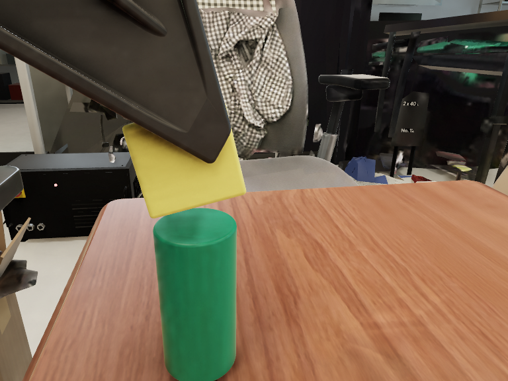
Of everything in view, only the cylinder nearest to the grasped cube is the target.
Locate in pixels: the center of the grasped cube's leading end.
[199, 196]
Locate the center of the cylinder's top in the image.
[195, 224]
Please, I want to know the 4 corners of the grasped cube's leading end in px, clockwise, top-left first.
[160, 197], [238, 176], [247, 194], [150, 220]
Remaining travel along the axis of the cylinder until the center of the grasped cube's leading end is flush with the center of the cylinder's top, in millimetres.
11.5 mm
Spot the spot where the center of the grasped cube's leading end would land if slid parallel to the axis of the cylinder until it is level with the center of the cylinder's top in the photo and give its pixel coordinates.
[200, 226]
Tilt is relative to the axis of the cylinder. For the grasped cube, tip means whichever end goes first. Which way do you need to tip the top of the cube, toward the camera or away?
toward
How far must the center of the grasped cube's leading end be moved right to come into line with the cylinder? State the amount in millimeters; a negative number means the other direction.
-1.9
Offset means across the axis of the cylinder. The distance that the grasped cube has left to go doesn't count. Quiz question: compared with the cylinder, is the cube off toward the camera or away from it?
Toward it
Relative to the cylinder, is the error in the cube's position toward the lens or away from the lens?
Toward the lens
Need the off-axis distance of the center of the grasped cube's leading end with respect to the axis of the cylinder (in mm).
2.8 mm
